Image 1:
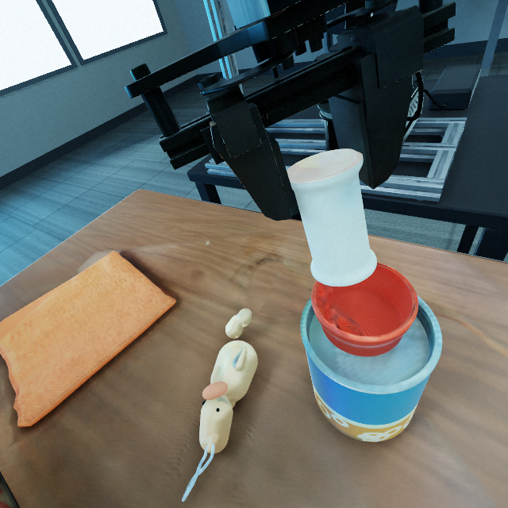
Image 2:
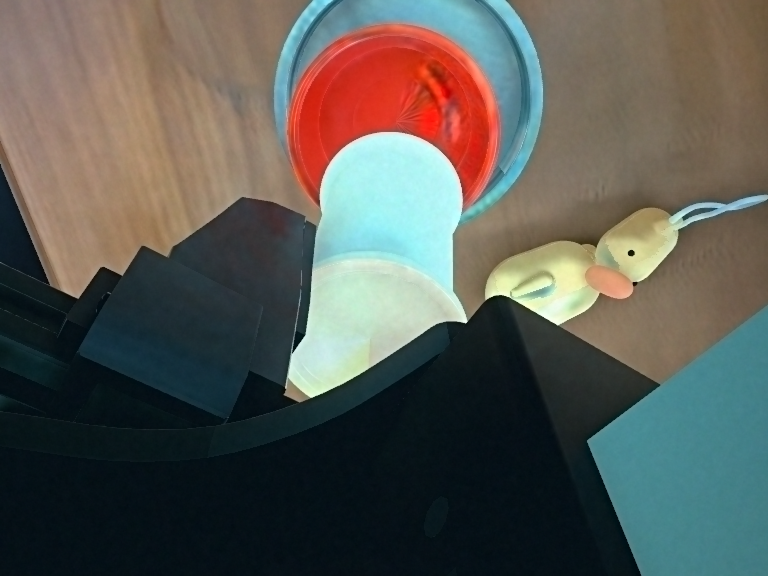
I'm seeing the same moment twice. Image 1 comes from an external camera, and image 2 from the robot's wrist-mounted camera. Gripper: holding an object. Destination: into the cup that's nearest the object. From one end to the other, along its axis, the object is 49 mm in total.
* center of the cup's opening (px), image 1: (361, 295)
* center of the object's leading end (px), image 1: (342, 265)
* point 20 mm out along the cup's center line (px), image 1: (363, 266)
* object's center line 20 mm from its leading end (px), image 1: (335, 229)
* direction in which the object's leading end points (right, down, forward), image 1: [0.32, 0.79, 0.51]
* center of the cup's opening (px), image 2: (393, 138)
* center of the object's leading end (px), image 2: (391, 198)
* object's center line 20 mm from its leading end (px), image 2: (384, 246)
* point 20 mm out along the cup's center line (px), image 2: (390, 155)
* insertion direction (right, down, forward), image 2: [0.04, -0.37, 0.93]
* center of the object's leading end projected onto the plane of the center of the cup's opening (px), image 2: (392, 182)
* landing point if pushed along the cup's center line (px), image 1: (343, 285)
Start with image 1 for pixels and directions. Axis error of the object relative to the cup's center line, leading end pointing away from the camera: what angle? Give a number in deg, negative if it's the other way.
-8
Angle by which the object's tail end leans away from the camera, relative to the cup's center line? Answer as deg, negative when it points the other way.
8
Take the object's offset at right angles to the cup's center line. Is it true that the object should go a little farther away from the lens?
No
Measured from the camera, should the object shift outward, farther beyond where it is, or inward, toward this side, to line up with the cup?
Inward
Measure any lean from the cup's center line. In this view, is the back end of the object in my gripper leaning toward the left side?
Yes
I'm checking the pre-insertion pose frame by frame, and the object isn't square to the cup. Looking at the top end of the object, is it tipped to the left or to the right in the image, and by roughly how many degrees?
To the left, about 9°
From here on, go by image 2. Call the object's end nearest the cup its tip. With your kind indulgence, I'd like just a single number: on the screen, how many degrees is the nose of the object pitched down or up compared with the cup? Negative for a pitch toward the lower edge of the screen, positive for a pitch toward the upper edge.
+11°
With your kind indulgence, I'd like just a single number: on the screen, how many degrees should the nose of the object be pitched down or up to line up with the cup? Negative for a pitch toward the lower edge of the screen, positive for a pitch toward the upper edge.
-11°
